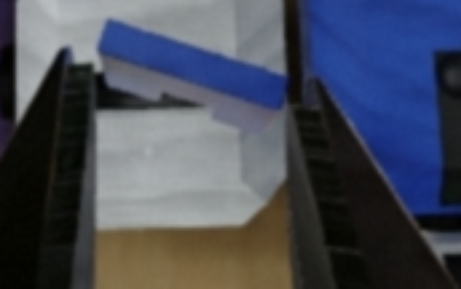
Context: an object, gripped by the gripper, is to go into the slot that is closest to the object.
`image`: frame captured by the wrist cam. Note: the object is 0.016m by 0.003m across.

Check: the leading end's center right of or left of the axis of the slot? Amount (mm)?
right, 4.2 mm

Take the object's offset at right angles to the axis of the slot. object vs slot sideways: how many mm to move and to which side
4.2 mm, left

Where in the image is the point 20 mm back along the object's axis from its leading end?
(192, 68)

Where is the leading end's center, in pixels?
(187, 99)

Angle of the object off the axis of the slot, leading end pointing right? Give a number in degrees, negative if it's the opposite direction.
-2

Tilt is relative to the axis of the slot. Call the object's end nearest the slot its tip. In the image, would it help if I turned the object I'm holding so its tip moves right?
Yes

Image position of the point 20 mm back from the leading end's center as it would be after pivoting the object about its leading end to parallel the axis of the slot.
(181, 125)

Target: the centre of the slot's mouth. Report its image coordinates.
(147, 90)

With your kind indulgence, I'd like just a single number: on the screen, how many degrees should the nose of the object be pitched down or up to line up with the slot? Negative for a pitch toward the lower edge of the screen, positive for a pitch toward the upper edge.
+13°

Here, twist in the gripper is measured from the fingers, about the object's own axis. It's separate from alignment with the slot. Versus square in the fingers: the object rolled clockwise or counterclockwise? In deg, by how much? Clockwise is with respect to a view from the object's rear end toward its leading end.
clockwise, 18°

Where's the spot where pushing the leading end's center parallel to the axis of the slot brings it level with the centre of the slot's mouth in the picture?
(188, 95)

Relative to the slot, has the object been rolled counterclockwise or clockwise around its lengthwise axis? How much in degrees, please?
clockwise, 19°

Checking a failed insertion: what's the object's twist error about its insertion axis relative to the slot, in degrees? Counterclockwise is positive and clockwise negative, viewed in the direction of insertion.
-19°
